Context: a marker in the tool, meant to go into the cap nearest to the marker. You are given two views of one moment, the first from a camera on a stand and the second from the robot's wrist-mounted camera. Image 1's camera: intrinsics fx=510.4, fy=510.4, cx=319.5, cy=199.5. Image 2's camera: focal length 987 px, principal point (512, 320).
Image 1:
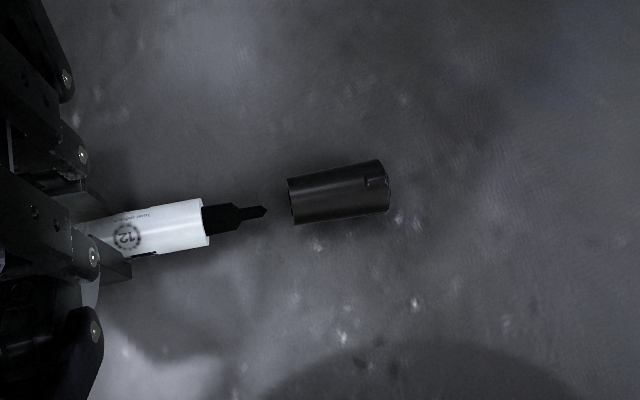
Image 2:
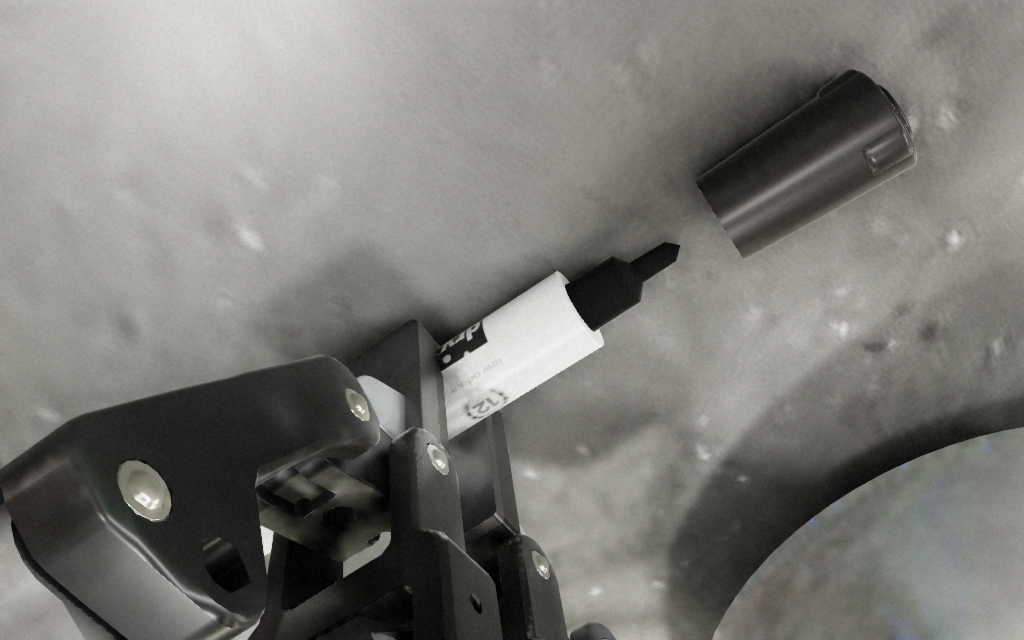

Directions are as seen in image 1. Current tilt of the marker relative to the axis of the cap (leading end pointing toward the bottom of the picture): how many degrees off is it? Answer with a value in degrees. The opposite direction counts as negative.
0

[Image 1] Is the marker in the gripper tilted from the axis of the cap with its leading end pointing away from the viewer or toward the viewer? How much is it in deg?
1° away

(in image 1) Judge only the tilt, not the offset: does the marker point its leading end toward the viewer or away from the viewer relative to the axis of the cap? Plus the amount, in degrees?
1° away

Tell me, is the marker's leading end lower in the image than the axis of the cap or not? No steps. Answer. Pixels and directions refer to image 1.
Yes

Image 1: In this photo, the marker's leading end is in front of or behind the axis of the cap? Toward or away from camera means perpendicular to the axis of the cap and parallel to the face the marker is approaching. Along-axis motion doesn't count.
Behind

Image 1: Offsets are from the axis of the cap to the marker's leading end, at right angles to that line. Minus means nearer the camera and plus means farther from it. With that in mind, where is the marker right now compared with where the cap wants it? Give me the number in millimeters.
+1.1 mm
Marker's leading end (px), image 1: (267, 209)
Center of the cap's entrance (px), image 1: (290, 202)
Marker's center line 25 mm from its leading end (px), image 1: (192, 223)
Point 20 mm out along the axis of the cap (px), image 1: (230, 212)
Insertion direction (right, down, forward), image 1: [0.98, -0.18, 0.10]
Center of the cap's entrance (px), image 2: (719, 220)
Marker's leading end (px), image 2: (680, 245)
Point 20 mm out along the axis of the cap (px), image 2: (620, 281)
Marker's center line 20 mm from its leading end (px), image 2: (584, 305)
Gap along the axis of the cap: 7.8 mm
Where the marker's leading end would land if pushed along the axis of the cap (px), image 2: (719, 221)
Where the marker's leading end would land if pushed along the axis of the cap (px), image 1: (290, 205)
